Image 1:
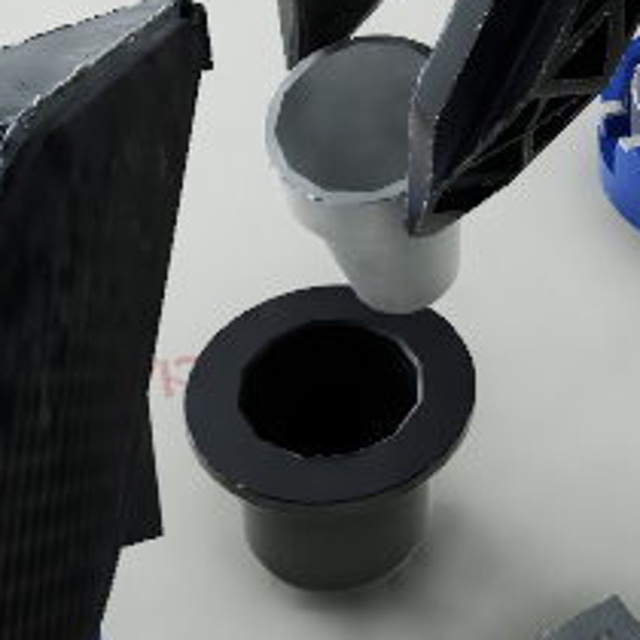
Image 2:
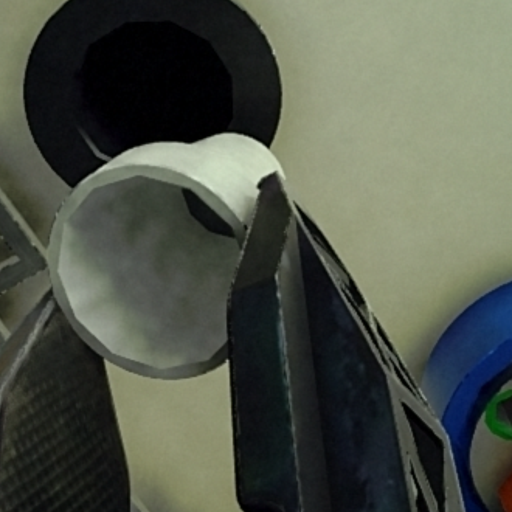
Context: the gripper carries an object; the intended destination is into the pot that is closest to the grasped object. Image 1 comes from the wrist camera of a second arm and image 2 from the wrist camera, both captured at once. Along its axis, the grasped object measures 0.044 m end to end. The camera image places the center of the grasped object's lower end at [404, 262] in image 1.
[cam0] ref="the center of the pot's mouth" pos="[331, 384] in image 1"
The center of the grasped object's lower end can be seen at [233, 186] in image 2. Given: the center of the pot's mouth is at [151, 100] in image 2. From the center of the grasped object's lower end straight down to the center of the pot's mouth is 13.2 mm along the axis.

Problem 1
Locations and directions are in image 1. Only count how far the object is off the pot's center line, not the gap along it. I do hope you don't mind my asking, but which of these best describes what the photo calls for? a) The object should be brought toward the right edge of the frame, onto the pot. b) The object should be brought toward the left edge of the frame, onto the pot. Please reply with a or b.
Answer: b

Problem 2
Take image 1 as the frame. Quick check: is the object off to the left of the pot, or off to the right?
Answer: It's off to the right.

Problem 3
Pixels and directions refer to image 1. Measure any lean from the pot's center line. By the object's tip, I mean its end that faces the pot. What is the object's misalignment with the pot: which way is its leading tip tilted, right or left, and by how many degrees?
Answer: Right, 8 degrees

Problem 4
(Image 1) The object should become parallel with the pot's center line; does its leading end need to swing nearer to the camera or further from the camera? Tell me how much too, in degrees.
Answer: 16° nearer

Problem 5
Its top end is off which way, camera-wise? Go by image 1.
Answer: Toward the camera.

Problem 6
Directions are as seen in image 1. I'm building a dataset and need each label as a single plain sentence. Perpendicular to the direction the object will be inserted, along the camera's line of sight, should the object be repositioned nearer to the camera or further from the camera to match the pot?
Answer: It should be repositioned nearer to the camera.
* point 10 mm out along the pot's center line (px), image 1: [328, 340]
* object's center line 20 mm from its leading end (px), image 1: [387, 199]
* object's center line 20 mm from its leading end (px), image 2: [200, 221]
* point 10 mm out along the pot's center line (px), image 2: [148, 118]
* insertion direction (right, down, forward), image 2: [0.07, -0.35, 0.93]
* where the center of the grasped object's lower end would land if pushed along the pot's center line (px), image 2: [231, 158]
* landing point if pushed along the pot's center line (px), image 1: [405, 319]
